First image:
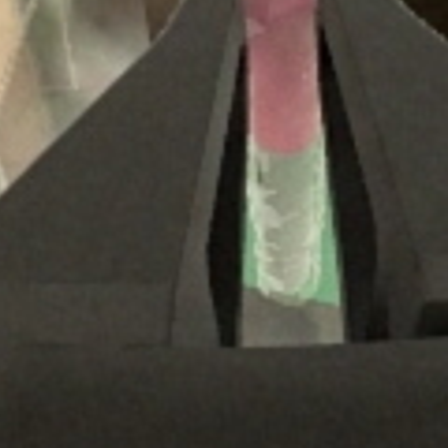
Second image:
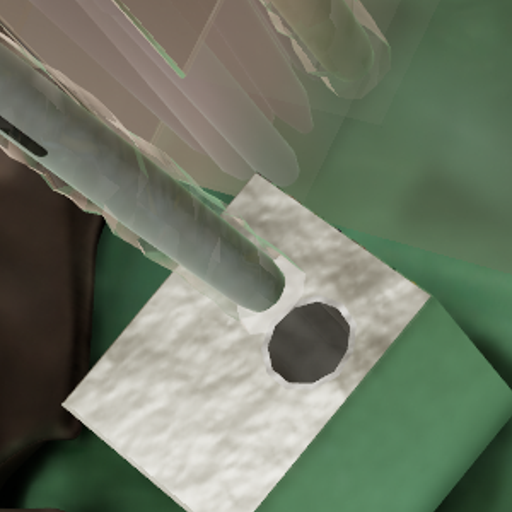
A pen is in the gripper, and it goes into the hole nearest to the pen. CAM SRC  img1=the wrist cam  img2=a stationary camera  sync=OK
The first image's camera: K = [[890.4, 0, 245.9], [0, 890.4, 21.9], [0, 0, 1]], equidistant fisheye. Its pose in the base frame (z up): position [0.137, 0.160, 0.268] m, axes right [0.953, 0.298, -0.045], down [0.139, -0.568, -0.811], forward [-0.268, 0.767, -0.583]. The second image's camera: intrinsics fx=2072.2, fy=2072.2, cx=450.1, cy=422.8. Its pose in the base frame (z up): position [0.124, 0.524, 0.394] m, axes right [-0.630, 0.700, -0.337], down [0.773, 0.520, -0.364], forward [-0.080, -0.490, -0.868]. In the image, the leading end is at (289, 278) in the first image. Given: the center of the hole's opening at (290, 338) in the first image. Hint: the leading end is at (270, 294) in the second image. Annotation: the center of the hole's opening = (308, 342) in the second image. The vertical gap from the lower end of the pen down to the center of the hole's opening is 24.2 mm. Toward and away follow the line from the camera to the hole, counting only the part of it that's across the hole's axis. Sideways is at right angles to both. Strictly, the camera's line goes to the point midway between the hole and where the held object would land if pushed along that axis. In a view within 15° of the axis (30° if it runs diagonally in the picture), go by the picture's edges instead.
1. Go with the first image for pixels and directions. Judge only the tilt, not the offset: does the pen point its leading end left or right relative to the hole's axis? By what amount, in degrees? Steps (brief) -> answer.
Leading end at (289, 278)
50 mm back along its center line: (286, 195)
If it were straight, that would be at (286, 141)
The difference has a component of 0.9 px left
At about 4.58 px/mm, that's 0.9 / 4.58 = 0.2 mm
Its tail end leans asin(0.2 / 50) = 0° that way
Answer: 0°
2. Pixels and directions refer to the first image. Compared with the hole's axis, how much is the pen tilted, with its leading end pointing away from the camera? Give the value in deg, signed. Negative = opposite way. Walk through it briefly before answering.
If it were straight, the pen would be seen about 38° from end-on
It's seen about 21° from end-on
Its tail end leans 38 - 21 = 17° closer to the camera, so its leading end points farther from the camera
Answer: 17
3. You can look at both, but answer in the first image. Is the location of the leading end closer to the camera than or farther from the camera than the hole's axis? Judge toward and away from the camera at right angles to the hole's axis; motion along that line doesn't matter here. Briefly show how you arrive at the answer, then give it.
The first image: leading end at (289, 278), hole at (290, 338)
The second image: leading end at (270, 294), hole at (308, 342)
Let g be the gap along the axis, d the offset away from the first image's camera, and s the offset to the right in the first image
s ≈ -0.1 mm
In the first image it looks 16.0 mm out along the axis: 0.56 g + 0.83 d = 16.0
In the second image it looks 11.3 mm out along the axis: 0.56 g - 0.76 d - 0.32 s = 11.3
Solving: g = 24.2 mm, d = 3.0 mm
Answer: farther
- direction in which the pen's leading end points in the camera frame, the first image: [0.05, 0.61, 0.79]
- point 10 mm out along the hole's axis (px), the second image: (288, 322)
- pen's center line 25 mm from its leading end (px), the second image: (182, 227)
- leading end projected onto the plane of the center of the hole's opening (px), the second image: (321, 346)
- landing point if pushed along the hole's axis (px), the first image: (290, 329)
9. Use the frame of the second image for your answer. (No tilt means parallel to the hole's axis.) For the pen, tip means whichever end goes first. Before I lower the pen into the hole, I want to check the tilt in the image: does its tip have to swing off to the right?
No
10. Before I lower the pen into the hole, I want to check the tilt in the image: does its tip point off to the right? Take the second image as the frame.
Yes
